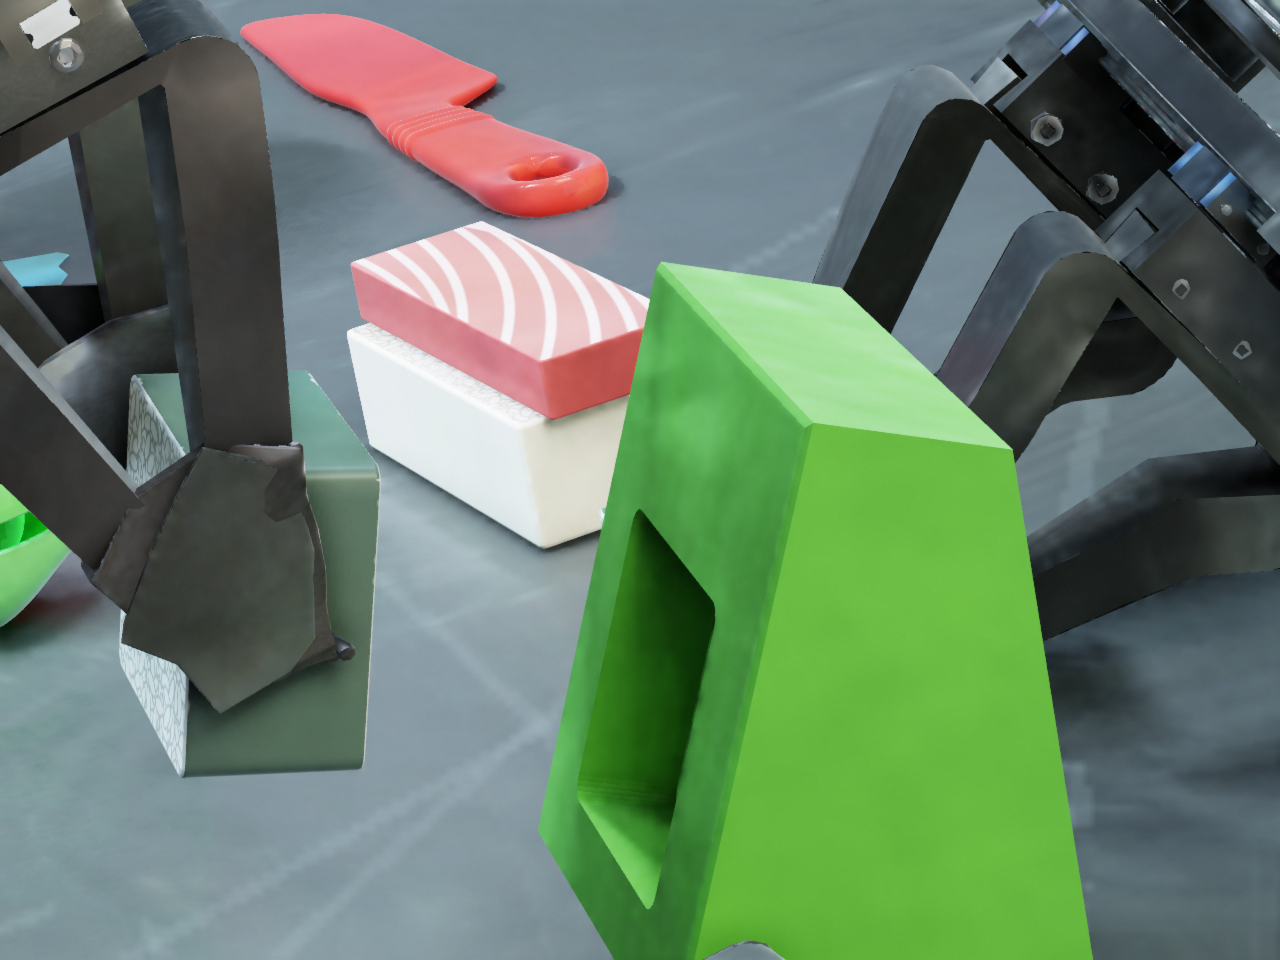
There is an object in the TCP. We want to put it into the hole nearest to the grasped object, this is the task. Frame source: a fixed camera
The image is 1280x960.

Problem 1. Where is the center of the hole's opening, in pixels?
(643, 704)
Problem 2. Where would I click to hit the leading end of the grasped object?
(336, 566)
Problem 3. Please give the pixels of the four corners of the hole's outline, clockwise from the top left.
(636, 503), (718, 608), (650, 916), (574, 794)
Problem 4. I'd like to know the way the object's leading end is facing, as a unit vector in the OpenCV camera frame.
[0.95, -0.03, 0.30]
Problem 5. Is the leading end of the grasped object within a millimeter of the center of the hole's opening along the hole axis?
no
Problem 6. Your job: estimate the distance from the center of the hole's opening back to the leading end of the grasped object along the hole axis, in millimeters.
38.6
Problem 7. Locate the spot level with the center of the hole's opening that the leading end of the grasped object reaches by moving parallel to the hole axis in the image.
(654, 605)
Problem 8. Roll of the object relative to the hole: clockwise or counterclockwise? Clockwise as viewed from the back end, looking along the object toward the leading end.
clockwise
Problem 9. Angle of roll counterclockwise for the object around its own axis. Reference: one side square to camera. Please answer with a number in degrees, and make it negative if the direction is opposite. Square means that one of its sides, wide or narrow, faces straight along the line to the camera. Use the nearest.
-21
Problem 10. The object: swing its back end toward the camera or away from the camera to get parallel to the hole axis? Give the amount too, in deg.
1° away
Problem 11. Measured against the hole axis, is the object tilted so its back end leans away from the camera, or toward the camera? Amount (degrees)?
1° toward
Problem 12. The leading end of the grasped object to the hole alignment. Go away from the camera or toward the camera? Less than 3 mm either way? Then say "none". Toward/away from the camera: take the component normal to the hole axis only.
none
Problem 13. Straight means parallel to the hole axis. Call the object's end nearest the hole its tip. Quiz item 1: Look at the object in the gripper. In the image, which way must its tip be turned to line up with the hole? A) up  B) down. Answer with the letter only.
B
